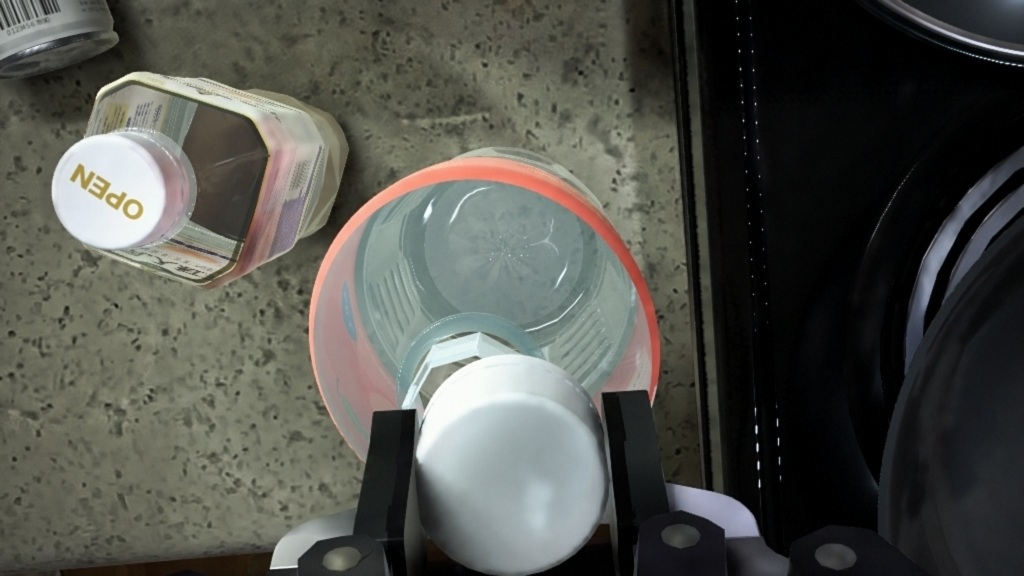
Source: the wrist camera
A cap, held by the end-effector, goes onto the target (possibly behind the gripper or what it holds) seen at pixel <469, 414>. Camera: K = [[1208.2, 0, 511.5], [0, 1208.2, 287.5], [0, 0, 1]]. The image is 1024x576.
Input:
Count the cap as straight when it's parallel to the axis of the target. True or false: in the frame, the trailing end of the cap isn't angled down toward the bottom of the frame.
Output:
False
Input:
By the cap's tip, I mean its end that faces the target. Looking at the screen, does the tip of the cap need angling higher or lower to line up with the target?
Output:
Lower
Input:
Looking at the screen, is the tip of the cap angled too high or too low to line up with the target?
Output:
Too high
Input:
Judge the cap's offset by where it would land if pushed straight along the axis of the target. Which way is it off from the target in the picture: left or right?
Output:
Right
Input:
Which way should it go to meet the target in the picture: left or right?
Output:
Left
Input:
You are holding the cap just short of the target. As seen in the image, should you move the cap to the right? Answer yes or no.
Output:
No
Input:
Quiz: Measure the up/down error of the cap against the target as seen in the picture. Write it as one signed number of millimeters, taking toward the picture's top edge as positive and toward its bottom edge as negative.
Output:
+1.6 mm
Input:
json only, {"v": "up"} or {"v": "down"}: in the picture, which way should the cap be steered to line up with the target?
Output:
{"v": "down"}
